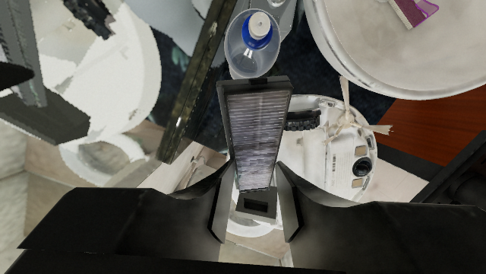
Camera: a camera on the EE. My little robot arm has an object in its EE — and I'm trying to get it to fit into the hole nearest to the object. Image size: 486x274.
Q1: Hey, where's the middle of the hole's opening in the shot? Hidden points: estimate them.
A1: [254, 204]
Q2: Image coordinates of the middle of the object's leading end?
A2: [252, 187]
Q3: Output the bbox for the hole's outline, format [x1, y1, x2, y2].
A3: [242, 198, 267, 212]
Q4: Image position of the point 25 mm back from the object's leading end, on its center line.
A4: [252, 179]
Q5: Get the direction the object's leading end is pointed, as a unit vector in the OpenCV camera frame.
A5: [0.04, 0.67, 0.74]
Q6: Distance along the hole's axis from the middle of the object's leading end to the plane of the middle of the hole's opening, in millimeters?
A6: Unclear from this far: probably 91 to 123 mm. A closer look would help.
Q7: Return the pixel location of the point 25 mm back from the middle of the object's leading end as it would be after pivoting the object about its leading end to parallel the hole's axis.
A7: [251, 179]
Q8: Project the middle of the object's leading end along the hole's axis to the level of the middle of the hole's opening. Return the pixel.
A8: [255, 210]
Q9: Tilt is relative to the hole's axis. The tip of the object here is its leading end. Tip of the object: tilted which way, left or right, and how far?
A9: 3° to the left
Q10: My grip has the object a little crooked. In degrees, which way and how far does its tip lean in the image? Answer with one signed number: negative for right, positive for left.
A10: 3°
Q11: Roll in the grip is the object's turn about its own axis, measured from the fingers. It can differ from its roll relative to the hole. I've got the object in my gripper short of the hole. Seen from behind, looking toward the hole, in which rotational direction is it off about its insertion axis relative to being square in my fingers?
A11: Counter-clockwise
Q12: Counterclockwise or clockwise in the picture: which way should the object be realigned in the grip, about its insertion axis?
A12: clockwise
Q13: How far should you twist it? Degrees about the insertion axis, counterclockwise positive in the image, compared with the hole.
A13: -18
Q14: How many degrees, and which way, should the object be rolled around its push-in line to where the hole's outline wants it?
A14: 18° clockwise.
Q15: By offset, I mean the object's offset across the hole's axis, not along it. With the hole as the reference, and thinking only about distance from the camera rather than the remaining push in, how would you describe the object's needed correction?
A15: Further from the camera
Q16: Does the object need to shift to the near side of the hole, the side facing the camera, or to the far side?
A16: far
